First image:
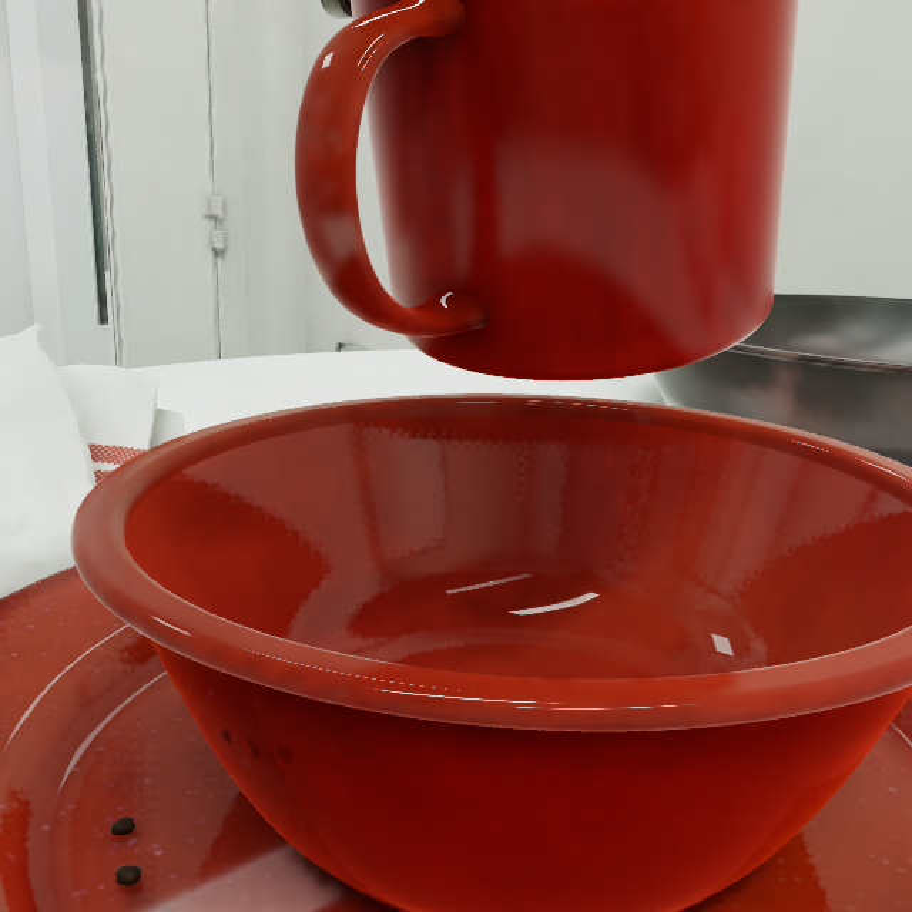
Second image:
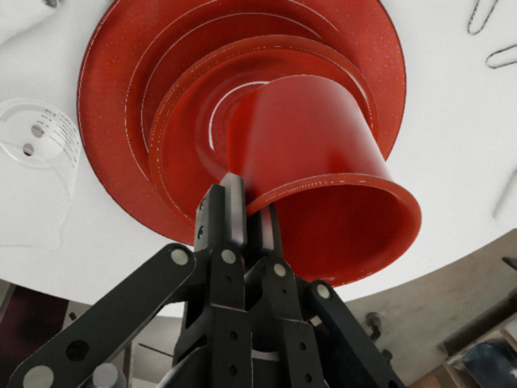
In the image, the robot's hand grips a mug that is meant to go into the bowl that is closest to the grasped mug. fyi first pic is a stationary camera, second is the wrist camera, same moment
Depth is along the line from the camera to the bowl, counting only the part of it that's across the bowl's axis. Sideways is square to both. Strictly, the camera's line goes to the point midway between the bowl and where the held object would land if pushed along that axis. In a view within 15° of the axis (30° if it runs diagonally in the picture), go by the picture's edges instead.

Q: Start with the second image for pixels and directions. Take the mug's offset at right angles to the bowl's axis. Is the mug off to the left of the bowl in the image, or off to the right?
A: It's off to the right.
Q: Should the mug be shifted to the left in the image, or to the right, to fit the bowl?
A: It should be shifted to the left.
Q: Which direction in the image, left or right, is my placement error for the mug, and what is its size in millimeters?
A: Right, 22 mm
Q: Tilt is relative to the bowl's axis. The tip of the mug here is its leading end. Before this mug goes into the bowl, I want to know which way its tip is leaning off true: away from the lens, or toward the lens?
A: Toward the lens
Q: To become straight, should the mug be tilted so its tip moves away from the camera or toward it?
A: It should be tilted so its tip moves away from the camera.
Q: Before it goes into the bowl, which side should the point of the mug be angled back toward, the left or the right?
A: It should be angled back toward the left.
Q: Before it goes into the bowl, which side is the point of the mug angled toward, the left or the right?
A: It's angled toward the right.
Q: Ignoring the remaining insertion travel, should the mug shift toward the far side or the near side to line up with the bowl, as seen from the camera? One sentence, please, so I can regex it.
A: It should shift toward the far side.
